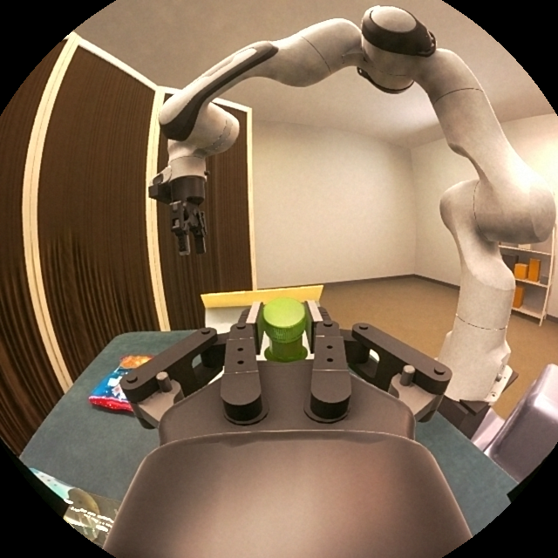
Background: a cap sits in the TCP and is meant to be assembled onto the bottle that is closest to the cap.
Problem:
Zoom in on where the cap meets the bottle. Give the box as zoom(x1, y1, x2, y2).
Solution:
zoom(240, 270, 340, 370)
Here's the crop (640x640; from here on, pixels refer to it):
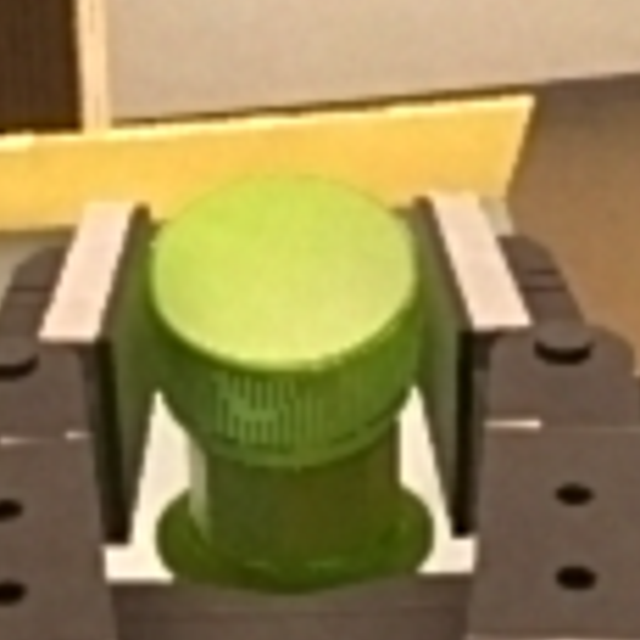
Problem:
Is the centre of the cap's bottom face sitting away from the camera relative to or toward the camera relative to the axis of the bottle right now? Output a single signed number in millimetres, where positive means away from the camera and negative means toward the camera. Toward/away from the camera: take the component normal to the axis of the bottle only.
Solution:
0.1
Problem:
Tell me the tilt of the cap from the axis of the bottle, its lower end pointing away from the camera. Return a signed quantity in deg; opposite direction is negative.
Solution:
26
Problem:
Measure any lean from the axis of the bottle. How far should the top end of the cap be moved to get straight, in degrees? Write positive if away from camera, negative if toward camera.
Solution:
+26°
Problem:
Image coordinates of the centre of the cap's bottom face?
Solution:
[286, 359]
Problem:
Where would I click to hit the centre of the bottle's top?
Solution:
[292, 422]
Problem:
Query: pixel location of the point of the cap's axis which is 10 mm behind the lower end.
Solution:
[283, 299]
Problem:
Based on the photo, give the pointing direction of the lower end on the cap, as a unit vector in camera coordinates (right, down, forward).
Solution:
[0.04, 0.78, 0.62]
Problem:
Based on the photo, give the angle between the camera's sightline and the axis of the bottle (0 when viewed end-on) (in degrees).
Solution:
63
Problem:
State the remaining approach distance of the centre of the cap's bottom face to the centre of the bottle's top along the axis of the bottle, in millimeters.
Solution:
8.0 mm
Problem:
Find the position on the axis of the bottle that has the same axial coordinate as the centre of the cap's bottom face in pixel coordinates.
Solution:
[290, 359]
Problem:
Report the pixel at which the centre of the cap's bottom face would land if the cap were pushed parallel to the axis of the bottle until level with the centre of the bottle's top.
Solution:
[287, 422]
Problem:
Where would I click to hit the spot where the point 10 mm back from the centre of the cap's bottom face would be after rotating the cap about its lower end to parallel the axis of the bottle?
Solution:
[283, 276]
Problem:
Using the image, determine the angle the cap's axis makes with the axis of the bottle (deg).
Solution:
26
